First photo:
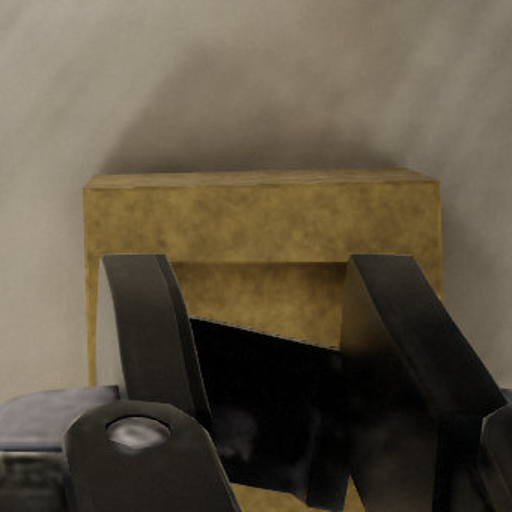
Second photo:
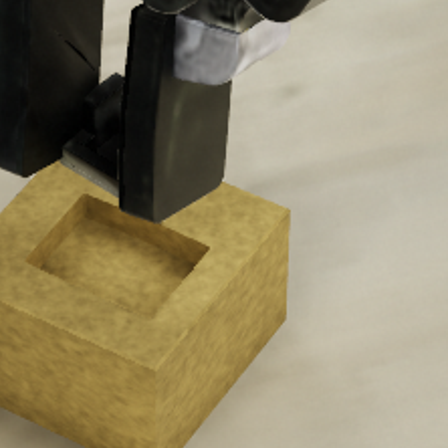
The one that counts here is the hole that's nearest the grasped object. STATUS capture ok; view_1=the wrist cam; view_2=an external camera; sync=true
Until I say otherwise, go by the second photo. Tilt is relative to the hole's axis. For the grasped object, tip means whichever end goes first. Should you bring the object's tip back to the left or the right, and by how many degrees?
The left, 7°
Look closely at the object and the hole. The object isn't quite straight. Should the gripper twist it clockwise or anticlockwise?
anticlockwise
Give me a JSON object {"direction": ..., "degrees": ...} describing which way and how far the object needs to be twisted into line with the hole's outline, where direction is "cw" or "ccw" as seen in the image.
{"direction": "ccw", "degrees": 13}
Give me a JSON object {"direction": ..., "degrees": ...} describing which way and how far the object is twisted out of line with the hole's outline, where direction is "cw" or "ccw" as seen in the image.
{"direction": "cw", "degrees": 13}
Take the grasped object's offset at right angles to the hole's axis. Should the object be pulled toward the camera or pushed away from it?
pulled
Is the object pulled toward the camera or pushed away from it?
pushed
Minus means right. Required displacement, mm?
4.0 mm
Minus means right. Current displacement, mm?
-4.0 mm
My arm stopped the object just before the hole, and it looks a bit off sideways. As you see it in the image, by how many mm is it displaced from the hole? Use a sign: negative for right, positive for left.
-4.0 mm
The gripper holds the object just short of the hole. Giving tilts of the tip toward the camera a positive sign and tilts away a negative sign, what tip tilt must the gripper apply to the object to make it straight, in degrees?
-3°
